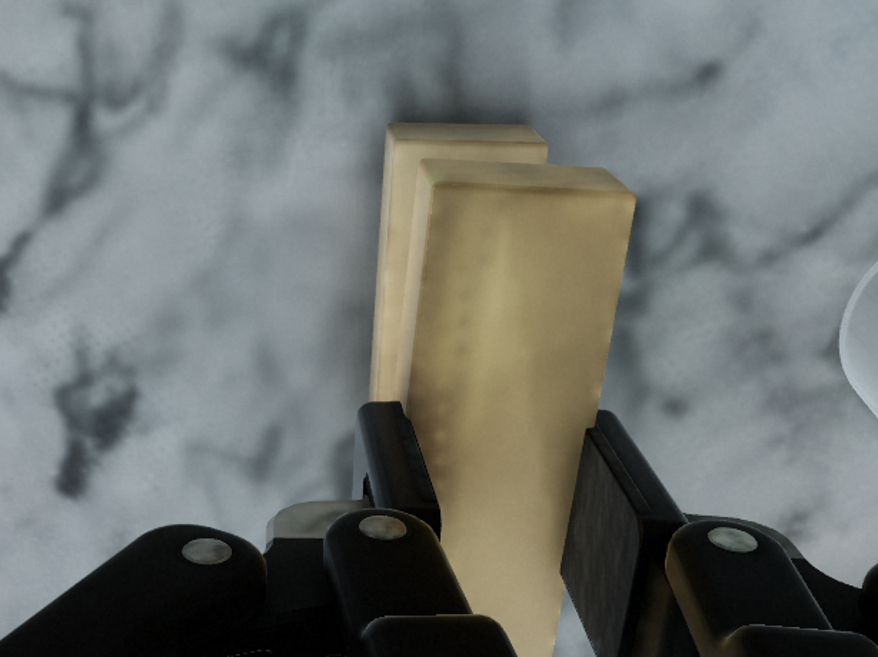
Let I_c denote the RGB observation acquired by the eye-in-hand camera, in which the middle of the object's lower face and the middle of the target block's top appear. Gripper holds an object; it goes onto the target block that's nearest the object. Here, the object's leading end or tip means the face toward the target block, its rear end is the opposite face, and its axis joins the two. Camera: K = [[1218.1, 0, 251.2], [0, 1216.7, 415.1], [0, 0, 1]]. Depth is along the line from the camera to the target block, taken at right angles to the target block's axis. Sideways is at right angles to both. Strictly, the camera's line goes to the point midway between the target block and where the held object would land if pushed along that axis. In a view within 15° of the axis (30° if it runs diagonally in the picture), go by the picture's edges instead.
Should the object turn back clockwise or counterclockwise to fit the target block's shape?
counterclockwise
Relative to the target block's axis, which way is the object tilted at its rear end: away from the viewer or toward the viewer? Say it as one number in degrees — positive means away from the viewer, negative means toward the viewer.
-1
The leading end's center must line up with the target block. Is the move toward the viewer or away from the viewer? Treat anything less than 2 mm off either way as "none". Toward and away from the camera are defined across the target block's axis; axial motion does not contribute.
away
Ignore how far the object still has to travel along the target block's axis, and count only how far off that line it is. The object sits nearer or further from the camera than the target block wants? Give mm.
Nearer, 6 mm.
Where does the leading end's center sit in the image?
(476, 420)
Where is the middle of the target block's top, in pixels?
(452, 357)
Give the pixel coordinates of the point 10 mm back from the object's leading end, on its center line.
(488, 450)
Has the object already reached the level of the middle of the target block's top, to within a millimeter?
no
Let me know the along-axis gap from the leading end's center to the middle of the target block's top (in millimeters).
37
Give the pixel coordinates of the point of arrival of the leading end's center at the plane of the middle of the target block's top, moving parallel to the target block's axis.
(443, 328)
